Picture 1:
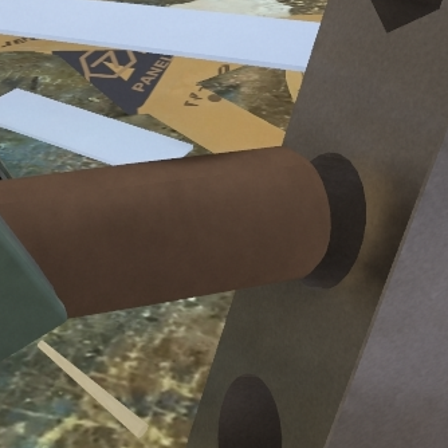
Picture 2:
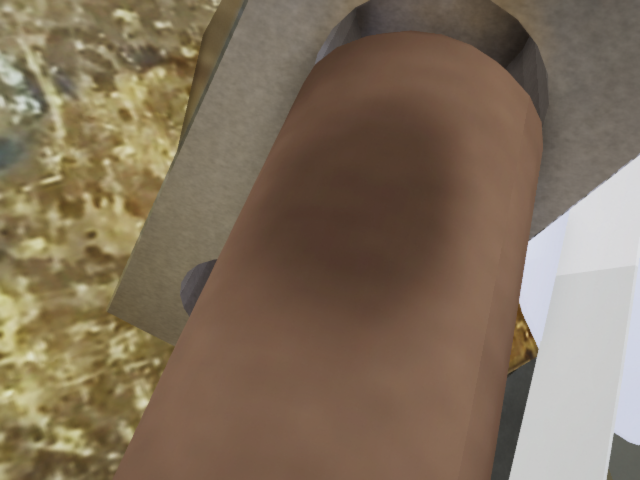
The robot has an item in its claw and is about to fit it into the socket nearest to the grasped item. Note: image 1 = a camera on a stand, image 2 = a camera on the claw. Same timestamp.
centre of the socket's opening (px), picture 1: (322, 220)
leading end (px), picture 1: (300, 210)
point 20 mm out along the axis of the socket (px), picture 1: (257, 212)
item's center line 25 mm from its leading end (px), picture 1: (213, 223)
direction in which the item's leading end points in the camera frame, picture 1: [0.94, -0.11, 0.33]
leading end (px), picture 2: (419, 118)
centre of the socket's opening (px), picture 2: (423, 105)
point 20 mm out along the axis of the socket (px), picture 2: (407, 181)
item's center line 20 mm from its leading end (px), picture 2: (385, 226)
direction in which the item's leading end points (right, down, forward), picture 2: [0.31, -0.81, 0.51]
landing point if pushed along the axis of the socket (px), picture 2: (424, 94)
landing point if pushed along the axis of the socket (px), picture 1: (322, 213)
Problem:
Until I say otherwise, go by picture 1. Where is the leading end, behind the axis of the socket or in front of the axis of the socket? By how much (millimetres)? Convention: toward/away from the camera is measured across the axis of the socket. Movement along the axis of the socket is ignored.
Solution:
0.4 mm behind
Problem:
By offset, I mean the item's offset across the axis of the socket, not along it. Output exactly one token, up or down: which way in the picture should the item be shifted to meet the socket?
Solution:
down
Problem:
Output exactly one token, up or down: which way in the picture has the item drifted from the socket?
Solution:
up
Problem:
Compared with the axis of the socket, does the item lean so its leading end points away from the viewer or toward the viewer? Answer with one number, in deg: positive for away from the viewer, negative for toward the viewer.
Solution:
-2.8
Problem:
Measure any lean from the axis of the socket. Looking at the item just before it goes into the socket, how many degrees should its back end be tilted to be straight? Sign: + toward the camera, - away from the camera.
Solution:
+2.8°
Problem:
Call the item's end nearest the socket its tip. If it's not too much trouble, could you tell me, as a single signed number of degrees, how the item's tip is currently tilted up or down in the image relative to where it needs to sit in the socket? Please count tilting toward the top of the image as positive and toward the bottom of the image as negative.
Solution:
+14.2°
